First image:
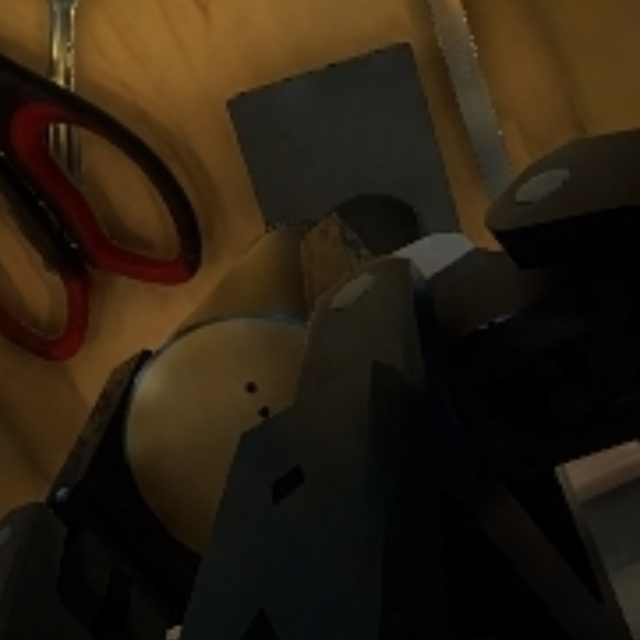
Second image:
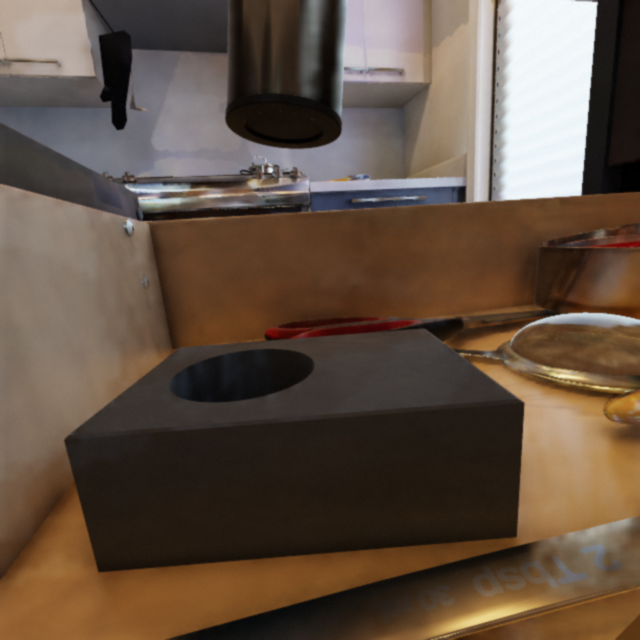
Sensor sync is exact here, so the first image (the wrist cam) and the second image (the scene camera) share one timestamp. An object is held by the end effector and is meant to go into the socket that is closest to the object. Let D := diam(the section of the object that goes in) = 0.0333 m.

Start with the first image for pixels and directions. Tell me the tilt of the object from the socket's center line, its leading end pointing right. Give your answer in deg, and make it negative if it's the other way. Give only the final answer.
+4

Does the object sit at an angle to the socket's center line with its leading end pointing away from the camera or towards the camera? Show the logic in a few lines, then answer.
Leading end at (306, 291)
50 mm back along its center line: (286, 361)
If it were straight, that would be at (316, 392)
The difference has a component of 36.2 px towards the camera
At about 5.83 px/mm, that's 36.2 / 5.83 = 6.2 mm
Its back end leans asin(6.2 / 50) = 7° that way, so its leading end points away from the camera
Final answer: Away

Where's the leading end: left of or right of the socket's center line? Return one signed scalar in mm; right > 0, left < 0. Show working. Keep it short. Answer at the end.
Leading end at (306, 291), socket at (372, 252)
Gap along the axis ≈ 65.7 mm
Pushed straight in, it lands at (299, 224)
Its miss has a component of 61.9 px left
Scale that way ≈ 3.13 px/mm
Offset = 61.9 / 3.13 = 19.8 mm
Final answer: -19.8

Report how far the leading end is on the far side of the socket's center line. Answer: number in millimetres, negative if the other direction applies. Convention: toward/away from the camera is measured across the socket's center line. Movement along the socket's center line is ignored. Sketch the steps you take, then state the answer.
The first image: leading end at (306, 291), socket at (372, 252)
The second image: leading end at (284, 129), socket at (244, 370)
Let g be the gap along the axis, d the offset away from the first image's camera, and s the offset to the right in the first image
s ≈ -19.8 mm
In the first image it looks 2.1 mm out along the axis: 0.3 g + 0.95 d + 0.14 s = 2.1
In the second image it looks 67.1 mm out along the axis: 0.94 g + 0.08 d - 0.32 s = 67.1
Solving: g = 66.0 mm, d = -15.7 mm
Final answer: -15.7

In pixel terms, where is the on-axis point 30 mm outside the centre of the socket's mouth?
(385, 282)

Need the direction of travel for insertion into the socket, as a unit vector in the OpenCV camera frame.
[0.02, -0.19, 0.98]

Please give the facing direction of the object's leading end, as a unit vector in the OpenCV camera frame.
[0.12, -0.09, 0.99]

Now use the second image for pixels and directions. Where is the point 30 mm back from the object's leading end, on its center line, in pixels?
(288, 13)

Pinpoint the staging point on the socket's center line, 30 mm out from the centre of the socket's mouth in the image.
(230, 260)

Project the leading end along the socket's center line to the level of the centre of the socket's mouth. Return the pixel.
(303, 345)
